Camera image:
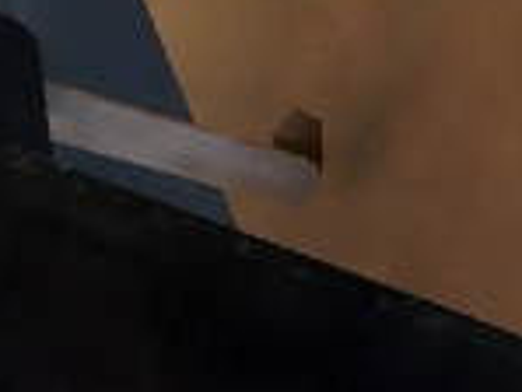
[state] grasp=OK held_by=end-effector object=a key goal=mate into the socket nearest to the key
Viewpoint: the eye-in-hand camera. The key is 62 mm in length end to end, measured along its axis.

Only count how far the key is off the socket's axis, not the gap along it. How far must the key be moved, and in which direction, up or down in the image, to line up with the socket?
2.5 mm up
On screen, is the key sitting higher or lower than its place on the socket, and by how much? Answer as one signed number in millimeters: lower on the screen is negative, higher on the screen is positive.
-2.5 mm
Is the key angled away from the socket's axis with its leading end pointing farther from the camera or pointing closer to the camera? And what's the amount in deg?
farther, 1 degree
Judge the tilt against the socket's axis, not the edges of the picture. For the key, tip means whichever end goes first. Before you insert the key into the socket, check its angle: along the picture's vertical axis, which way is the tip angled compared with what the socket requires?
Down
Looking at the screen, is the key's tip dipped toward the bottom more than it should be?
Yes
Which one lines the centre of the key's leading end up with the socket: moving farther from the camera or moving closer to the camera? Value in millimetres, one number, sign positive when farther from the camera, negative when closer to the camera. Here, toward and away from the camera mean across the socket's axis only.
+6.3
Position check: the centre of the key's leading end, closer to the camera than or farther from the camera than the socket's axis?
closer
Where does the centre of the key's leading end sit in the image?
(302, 183)
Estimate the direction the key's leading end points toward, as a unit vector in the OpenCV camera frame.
[0.78, 0.31, 0.54]
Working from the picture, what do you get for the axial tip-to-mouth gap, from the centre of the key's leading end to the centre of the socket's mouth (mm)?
3.8 mm
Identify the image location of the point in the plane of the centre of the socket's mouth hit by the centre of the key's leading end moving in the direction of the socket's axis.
(339, 189)
